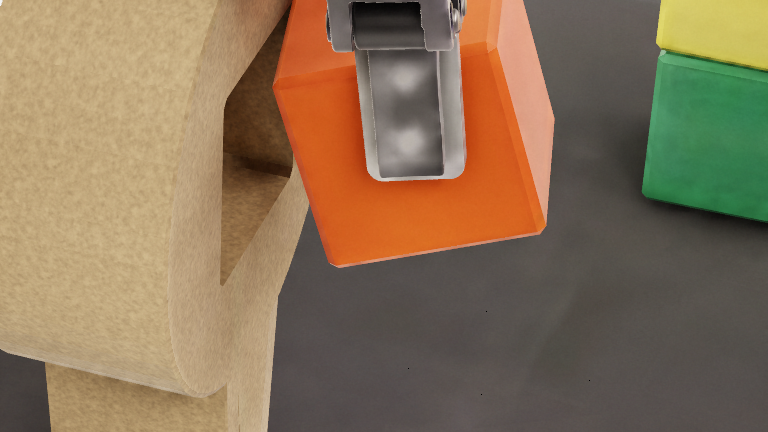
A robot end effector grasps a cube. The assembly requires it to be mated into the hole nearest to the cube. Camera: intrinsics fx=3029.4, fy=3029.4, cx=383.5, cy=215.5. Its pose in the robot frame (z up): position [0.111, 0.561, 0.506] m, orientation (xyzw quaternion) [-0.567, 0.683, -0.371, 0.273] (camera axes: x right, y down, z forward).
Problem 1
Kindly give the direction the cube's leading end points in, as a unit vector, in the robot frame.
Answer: [0.27, 0.91, -0.30]

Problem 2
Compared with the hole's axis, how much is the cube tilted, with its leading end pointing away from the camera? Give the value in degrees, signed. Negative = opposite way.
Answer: 0

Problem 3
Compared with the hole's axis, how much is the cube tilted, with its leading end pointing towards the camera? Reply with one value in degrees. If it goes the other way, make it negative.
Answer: 0

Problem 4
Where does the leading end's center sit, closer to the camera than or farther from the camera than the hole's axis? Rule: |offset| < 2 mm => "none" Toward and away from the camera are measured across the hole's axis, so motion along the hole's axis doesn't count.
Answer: closer

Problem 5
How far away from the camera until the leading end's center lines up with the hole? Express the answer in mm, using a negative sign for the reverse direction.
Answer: 3.9

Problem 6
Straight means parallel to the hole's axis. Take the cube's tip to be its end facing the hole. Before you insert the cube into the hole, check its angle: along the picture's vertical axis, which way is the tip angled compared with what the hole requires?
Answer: Down

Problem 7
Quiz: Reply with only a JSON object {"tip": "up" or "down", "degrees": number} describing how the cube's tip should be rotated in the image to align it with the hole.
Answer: {"tip": "up", "degrees": 22}

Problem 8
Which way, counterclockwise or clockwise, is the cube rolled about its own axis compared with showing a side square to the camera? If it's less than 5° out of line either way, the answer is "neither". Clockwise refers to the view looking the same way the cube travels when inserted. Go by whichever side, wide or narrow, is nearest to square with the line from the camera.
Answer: counterclockwise

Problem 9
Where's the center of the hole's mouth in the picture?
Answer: (259, 140)

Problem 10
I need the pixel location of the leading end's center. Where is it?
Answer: (312, 122)

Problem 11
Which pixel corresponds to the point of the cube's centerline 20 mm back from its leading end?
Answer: (397, 107)

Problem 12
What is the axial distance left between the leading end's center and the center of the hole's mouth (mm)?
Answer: 12.2

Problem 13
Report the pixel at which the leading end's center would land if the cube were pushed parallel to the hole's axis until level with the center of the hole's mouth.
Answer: (261, 111)

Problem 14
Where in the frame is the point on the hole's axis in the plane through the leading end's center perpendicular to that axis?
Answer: (310, 151)

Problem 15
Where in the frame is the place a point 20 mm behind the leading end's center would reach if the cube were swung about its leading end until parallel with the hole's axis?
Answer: (396, 140)

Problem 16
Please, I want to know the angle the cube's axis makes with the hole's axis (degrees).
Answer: 22
